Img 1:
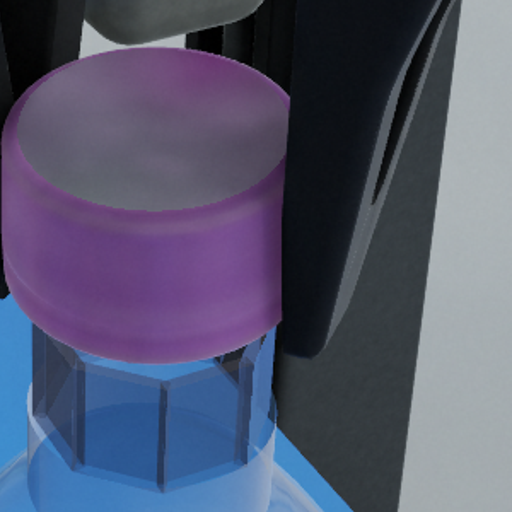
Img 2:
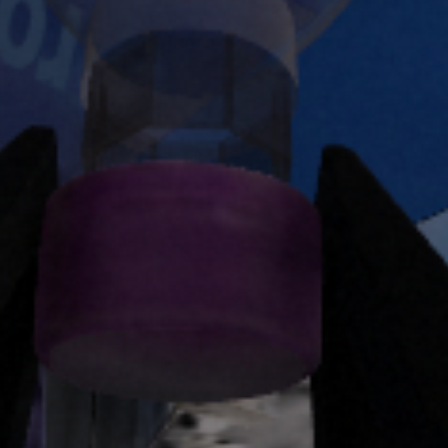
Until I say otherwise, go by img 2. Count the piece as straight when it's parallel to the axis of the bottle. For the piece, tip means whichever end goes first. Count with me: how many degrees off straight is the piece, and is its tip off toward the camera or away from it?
6 degrees, toward the camera.

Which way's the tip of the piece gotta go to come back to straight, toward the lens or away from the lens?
Away
